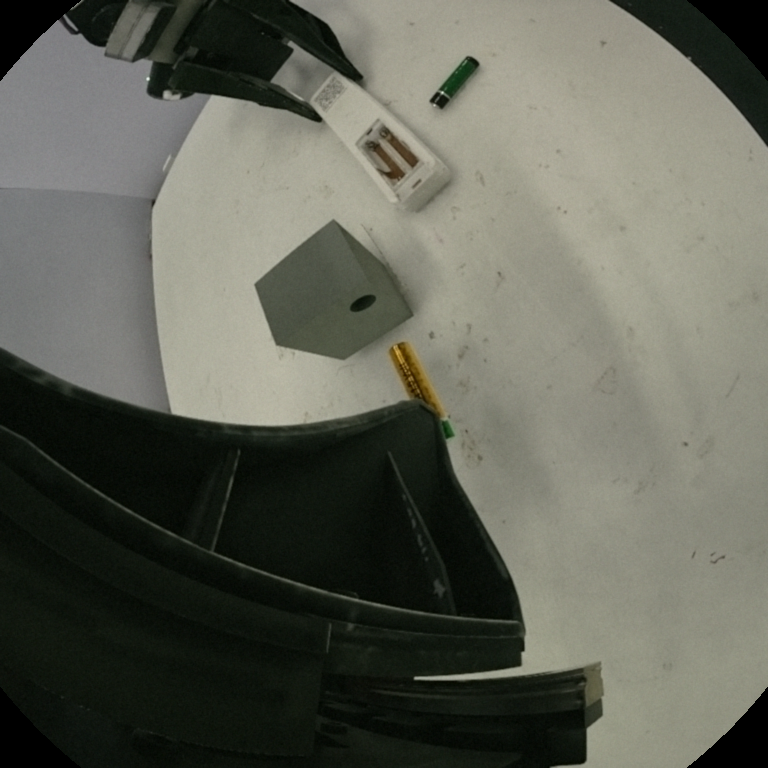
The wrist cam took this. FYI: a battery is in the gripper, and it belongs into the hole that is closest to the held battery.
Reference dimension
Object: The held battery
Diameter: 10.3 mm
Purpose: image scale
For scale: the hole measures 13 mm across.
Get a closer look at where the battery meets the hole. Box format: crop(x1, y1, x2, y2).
crop(270, 230, 480, 440)
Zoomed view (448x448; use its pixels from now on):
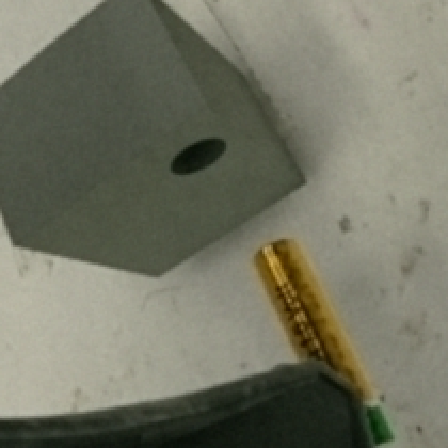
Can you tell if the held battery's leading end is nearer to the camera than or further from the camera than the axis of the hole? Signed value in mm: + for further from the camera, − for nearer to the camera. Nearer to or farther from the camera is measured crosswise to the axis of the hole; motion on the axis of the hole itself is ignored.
-3.4
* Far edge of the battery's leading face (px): (279, 263)
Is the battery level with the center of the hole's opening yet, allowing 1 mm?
No
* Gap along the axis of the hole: 27.6 mm
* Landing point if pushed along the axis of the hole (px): (215, 140)
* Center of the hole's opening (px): (198, 156)
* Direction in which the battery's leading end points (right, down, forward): [-0.37, -0.85, 0.38]
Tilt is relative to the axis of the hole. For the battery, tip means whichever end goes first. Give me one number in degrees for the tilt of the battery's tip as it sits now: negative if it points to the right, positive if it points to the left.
-1.6°
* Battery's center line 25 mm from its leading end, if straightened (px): (334, 367)
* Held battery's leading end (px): (274, 252)
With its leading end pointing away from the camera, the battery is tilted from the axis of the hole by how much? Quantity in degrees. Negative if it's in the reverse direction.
9.5
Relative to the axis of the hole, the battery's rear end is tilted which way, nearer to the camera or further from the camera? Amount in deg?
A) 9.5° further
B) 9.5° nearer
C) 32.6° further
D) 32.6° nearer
B
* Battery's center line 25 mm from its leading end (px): (329, 365)
